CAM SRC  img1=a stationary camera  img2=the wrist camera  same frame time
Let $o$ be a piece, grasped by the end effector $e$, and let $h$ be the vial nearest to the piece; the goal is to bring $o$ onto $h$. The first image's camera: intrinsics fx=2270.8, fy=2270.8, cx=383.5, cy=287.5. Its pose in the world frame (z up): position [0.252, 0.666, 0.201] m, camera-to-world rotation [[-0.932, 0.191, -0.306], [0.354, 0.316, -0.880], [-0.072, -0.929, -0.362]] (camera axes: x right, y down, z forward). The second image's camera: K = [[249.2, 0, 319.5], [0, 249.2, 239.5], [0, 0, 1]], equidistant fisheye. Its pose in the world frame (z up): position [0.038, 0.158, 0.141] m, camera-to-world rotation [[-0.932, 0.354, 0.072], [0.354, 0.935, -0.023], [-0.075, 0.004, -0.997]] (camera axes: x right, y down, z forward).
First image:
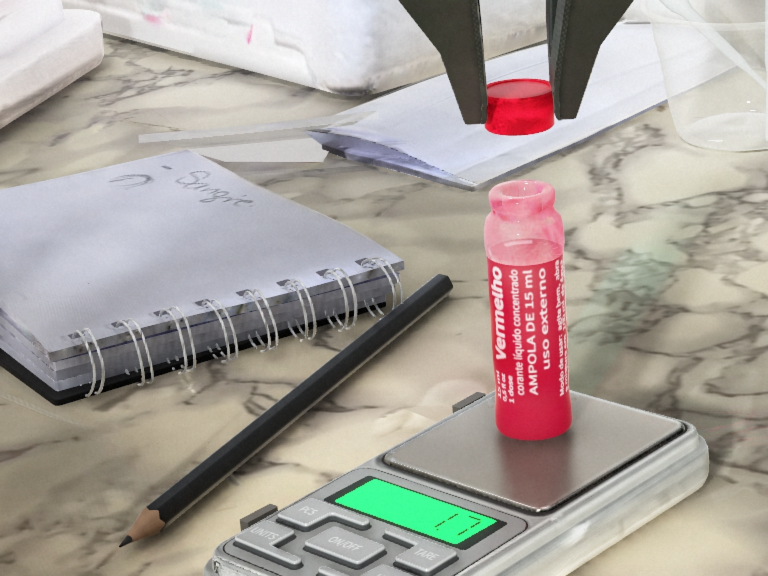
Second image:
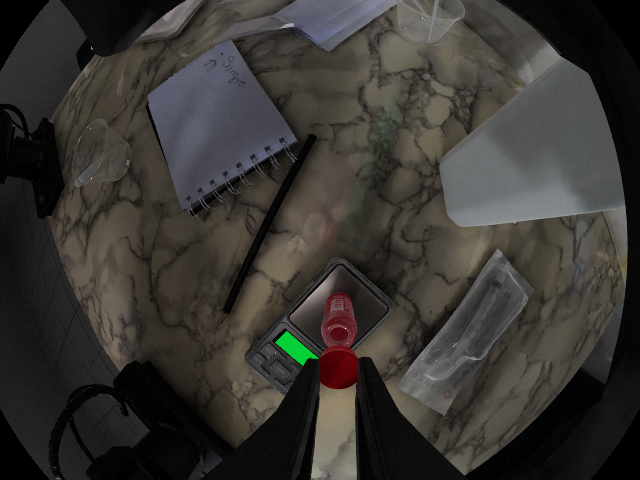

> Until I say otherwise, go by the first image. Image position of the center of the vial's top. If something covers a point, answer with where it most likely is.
(521, 189)

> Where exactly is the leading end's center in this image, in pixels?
(519, 126)

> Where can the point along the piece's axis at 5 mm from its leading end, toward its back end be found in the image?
(518, 105)

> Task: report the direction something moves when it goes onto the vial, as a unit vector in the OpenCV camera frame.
[0.07, 0.93, 0.36]

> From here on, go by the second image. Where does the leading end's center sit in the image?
(338, 361)

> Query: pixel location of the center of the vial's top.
(338, 336)

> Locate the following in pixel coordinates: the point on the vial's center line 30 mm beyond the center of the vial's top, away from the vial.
(338, 365)

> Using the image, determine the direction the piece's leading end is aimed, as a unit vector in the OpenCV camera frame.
[0.08, 0.02, 1.00]

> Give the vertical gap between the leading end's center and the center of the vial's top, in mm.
17.1 mm

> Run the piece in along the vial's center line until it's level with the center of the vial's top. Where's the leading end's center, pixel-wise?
(338, 345)

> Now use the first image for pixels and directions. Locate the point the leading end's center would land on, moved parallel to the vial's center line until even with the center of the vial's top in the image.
(523, 196)

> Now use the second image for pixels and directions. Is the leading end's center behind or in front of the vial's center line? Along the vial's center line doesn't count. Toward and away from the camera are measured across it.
behind

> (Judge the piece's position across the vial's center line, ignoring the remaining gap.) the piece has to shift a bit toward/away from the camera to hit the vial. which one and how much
toward, 5.0 mm

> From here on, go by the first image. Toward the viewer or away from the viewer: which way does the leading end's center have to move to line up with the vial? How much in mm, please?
away, 5.0 mm

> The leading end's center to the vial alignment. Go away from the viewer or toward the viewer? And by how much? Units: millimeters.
away, 5.0 mm
